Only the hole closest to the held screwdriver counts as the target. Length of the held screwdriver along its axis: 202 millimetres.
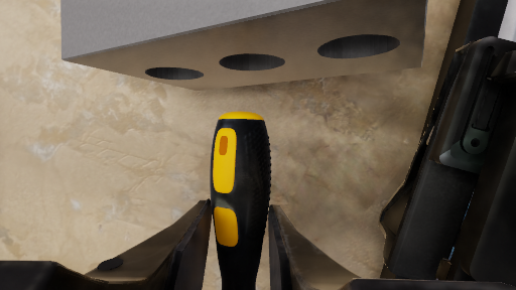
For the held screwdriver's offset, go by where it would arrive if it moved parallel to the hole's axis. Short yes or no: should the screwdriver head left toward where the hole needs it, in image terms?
No

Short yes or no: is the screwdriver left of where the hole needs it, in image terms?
Yes

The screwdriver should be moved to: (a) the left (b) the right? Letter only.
b
